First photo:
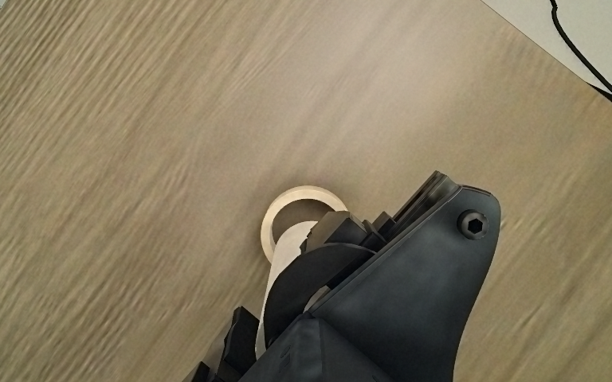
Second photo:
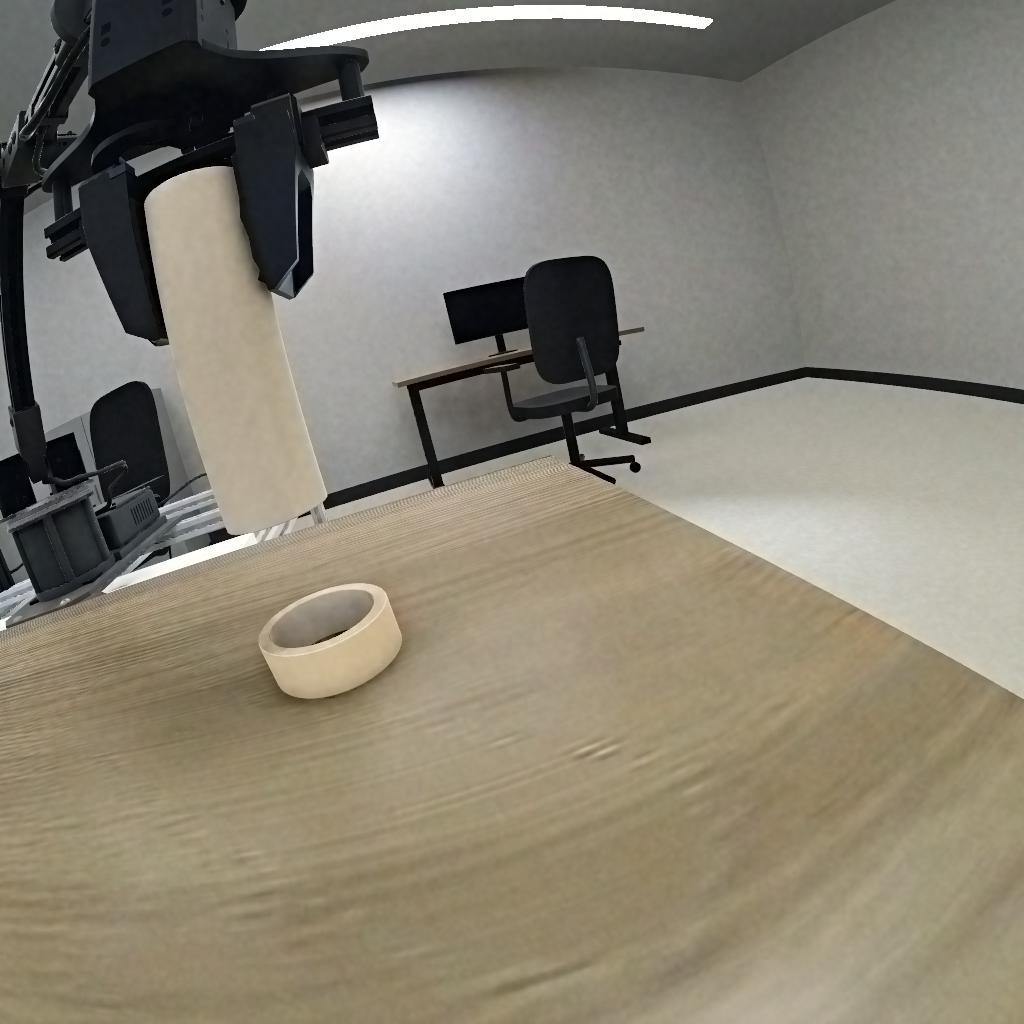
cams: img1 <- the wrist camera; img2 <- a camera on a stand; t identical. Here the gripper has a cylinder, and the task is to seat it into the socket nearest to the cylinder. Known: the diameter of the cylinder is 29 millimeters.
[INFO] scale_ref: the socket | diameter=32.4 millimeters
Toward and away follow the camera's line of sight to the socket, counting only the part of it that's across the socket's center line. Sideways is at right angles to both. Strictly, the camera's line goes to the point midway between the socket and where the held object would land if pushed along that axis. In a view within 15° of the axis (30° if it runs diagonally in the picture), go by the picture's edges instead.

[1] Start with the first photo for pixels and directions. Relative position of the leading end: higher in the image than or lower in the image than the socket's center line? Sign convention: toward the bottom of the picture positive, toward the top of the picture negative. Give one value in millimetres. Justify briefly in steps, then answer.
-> Leading end at (311, 258), socket at (307, 235)
Gap along the axis ≈ 33.1 mm
Pushed straight in, it lands at (311, 240)
Its miss has a component of 4.4 px toward the bottom of the picture
Scale that way ≈ 2.24 px/mm
Offset = 4.4 / 2.24 = 2.0 mm
=> 2.0
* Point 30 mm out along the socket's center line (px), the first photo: (306, 251)
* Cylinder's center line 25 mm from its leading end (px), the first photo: (312, 275)
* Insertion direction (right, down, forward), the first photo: [0.01, -0.13, 0.99]
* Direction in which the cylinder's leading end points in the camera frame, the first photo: [0.00, -0.13, 0.99]
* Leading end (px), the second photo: (277, 512)
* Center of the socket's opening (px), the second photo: (320, 615)
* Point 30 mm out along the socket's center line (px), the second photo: (283, 520)
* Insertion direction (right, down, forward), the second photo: [0.22, 0.92, 0.31]
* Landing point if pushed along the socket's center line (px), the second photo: (319, 620)
